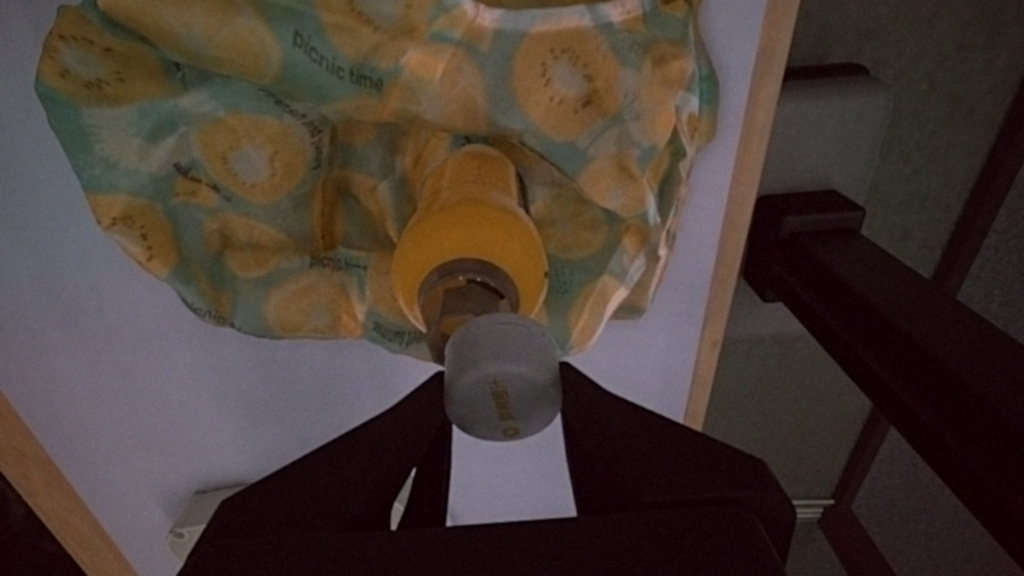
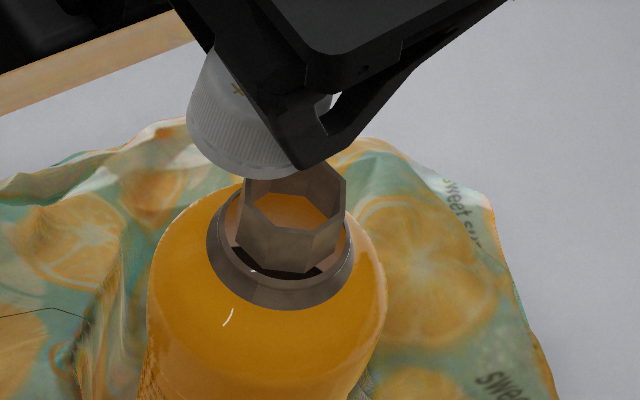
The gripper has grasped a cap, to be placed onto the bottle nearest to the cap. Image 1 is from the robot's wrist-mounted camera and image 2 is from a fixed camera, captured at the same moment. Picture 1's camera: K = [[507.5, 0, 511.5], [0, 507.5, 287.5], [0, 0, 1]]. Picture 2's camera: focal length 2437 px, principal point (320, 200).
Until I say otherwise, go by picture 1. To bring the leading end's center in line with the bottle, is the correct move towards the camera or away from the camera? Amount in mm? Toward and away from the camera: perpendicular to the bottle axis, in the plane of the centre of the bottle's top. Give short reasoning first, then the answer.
Picture 1: leading end at (501, 353), bottle at (465, 344)
Picture 2: leading end at (251, 128), bottle at (295, 191)
Let g be the gap along the axis, d the offset away from picture 1's camera, and s the offset to the right in picture 1
s ≈ 10.6 mm
In picture 1 it looks 2.1 mm out along the axis: 0.61 g + 0.79 d - 0.04 s = 2.1
In picture 2 it looks -13.7 mm across the axis (right is positive): 0.77 d - 0.64 s = -13.7
Solving: g = 15.8 mm, d = -9.0 mm
Answer: Away, 9.0 mm
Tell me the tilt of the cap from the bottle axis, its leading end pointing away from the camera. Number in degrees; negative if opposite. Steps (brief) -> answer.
Leading end at (501, 353)
10 mm back along its center line: (502, 380)
If it were straight, that would be at (501, 377)
The difference has a component of 3.4 px away from the camera
At about 2.88 px/mm, that's 3.4 / 2.88 = 1.2 mm
Its tail end leans asin(1.2 / 10) = 7° that way, so its leading end points towards the camera
Answer: -7
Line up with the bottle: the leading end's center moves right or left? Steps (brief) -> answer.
Leading end at (501, 353), bottle at (465, 344)
Gap along the axis ≈ 16.0 mm
Pushed straight on, it lands at (500, 321)
Its miss has a component of 33.9 px right
Scale that way ≈ 3.21 px/mm
Offset = 33.9 / 3.21 = 10.6 mm
Answer: Left
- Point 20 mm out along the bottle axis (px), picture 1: (462, 387)
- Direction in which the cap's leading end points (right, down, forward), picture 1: [-0.06, -0.62, 0.78]
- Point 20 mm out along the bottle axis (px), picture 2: (309, 141)
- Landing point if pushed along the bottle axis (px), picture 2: (241, 168)
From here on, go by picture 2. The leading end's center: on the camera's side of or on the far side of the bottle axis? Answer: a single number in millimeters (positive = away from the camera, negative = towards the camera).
2.5
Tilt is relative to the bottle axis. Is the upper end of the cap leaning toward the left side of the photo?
No
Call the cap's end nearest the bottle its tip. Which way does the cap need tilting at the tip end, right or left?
Right
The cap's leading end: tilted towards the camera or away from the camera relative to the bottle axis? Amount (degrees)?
Towards, 6°
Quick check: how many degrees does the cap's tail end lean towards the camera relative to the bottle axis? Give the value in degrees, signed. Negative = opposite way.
-6
